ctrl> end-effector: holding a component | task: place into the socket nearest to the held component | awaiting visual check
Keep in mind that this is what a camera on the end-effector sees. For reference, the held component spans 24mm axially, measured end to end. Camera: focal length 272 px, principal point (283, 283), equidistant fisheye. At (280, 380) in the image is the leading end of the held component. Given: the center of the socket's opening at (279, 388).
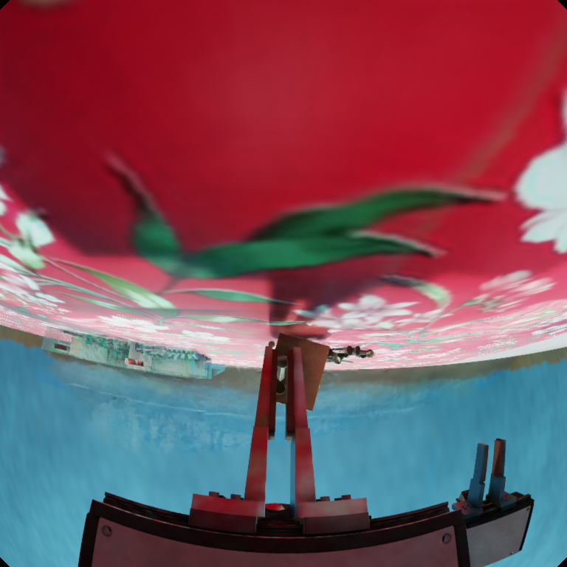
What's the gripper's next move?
Tilt the component's back end 2° left and 26° down in the image, pivoting on its leading end. Move the component 4.8 mm down in the image. Then push it straight in.
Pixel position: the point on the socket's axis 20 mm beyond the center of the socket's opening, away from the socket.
(279, 389)
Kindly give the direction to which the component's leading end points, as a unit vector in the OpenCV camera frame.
[-0.05, 0.73, 0.68]
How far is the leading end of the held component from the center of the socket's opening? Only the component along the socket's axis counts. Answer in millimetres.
Unclear when looking along the axis: about 0 to 12 mm. A side view would help.
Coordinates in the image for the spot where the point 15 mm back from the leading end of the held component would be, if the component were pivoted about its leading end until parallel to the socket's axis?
(280, 380)
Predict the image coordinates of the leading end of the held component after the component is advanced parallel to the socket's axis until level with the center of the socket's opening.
(280, 380)
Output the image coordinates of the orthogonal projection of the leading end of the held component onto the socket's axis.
(279, 388)
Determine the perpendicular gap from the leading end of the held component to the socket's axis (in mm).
4.8
